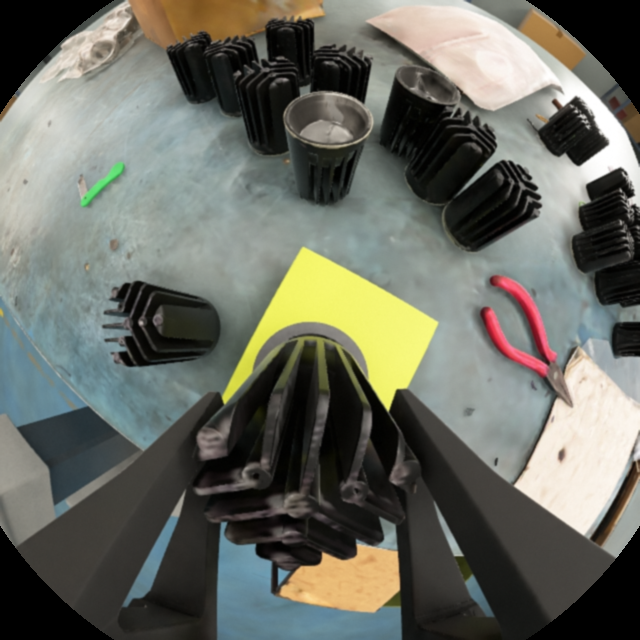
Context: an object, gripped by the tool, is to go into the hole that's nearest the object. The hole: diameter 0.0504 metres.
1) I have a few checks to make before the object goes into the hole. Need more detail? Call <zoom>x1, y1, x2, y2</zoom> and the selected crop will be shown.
<zoom>170, 330, 460, 620</zoom>
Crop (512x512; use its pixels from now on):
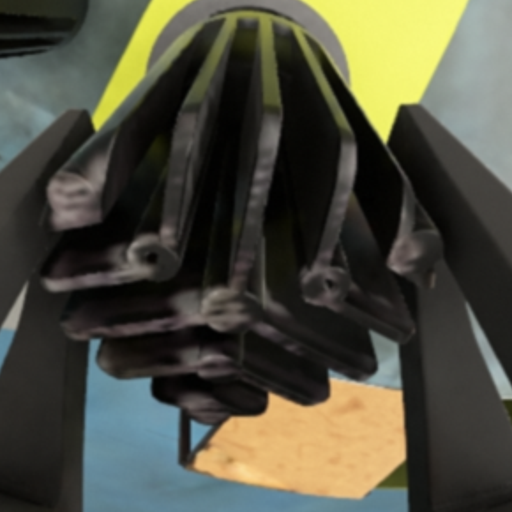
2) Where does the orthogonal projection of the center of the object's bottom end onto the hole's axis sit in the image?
(247, 105)
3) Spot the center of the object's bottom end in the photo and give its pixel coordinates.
(246, 108)
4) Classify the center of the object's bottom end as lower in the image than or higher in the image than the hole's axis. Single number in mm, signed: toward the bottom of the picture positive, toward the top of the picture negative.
0.9
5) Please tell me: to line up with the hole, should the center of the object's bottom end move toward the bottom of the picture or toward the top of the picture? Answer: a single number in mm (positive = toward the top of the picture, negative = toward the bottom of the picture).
0.9
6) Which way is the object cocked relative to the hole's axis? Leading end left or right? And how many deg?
Right, 1°
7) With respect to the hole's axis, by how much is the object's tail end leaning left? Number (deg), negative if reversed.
1
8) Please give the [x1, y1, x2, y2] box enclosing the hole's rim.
[164, 5, 331, 168]
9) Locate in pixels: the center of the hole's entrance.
(247, 89)
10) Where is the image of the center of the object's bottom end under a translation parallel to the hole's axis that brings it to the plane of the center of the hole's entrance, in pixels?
(247, 92)
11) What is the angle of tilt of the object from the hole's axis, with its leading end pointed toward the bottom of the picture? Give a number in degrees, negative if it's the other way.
-4
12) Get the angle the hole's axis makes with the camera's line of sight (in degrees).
10°
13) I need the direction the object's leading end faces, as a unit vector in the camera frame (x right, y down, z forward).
[-0.02, -0.02, 1.00]
